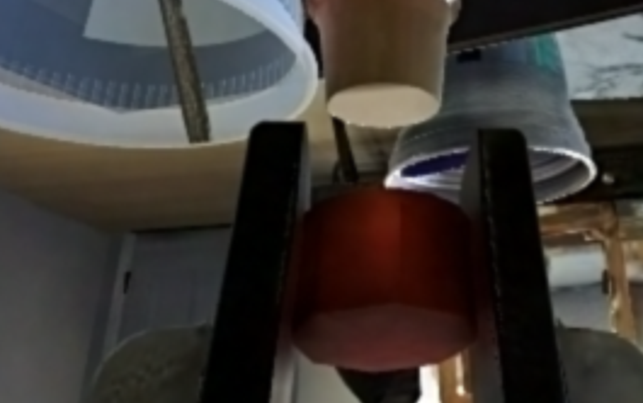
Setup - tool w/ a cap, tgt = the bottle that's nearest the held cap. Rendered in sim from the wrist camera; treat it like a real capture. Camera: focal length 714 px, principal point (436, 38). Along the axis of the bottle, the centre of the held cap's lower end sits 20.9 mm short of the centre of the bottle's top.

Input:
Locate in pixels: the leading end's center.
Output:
(384, 232)

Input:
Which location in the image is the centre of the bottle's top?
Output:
(383, 107)

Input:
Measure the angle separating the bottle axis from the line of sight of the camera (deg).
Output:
67°

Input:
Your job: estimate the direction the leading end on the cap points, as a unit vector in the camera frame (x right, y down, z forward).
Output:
[-0.04, -0.74, 0.67]

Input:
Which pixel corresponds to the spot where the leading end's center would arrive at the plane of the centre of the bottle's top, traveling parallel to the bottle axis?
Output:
(385, 94)

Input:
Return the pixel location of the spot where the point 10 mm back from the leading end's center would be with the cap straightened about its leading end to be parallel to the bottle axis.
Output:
(384, 309)

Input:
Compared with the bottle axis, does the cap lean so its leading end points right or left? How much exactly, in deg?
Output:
0°

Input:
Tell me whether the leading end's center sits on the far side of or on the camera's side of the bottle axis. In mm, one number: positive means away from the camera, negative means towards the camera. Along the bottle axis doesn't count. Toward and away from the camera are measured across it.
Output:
-4.7

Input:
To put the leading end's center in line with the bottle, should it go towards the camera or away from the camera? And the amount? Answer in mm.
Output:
Away, 4.7 mm

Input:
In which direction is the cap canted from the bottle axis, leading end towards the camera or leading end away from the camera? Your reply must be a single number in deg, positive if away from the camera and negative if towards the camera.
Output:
13
